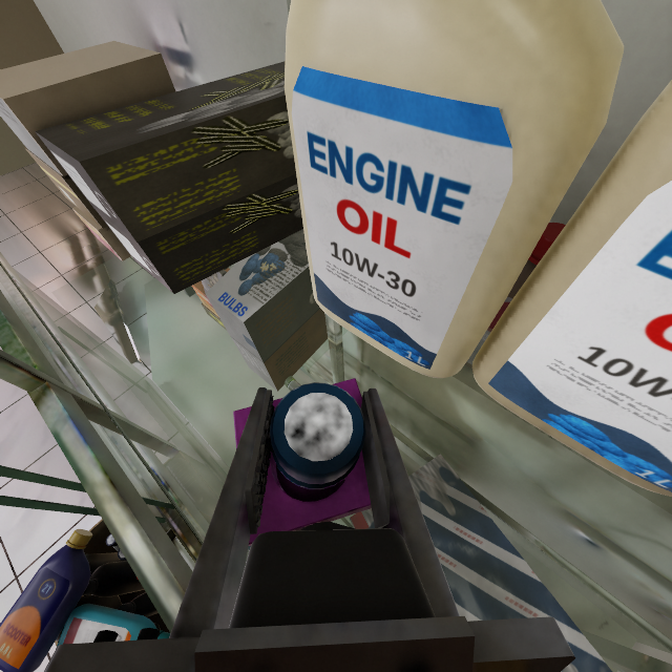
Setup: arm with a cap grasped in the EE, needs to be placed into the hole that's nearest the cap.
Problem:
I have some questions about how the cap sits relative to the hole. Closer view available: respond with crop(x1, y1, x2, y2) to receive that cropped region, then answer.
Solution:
crop(230, 340, 410, 520)
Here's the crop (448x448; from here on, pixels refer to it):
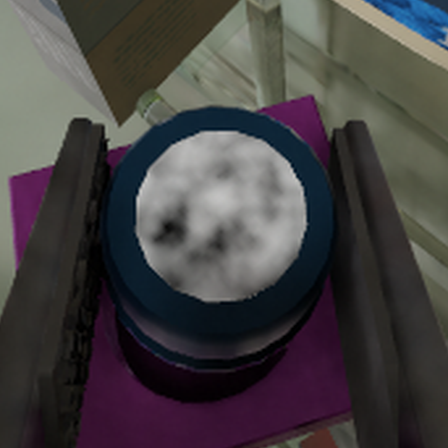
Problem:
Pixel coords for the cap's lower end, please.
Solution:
(216, 250)
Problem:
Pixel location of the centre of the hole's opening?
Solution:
(202, 286)
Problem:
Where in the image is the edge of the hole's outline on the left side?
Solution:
(100, 287)
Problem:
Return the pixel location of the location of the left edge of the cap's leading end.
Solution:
(104, 247)
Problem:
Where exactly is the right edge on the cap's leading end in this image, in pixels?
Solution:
(325, 252)
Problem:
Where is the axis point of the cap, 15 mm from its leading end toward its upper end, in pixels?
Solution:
(219, 228)
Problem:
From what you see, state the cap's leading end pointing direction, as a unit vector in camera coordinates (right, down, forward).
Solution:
[-0.09, 0.54, 0.83]
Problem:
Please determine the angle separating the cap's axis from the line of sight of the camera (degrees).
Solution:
14.0 deg
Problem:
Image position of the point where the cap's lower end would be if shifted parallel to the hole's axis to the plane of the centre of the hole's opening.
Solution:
(227, 280)
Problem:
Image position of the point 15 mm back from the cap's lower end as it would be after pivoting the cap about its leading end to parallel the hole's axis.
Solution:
(207, 226)
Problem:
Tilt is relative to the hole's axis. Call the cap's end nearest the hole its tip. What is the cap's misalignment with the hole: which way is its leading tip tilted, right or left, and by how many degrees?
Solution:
Left, 7.7 degrees
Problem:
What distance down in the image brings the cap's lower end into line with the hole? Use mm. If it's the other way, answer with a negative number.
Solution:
1.3
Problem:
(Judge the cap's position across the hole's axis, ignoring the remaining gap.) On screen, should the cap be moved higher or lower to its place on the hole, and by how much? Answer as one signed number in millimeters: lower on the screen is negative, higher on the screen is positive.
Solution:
-1.3 mm
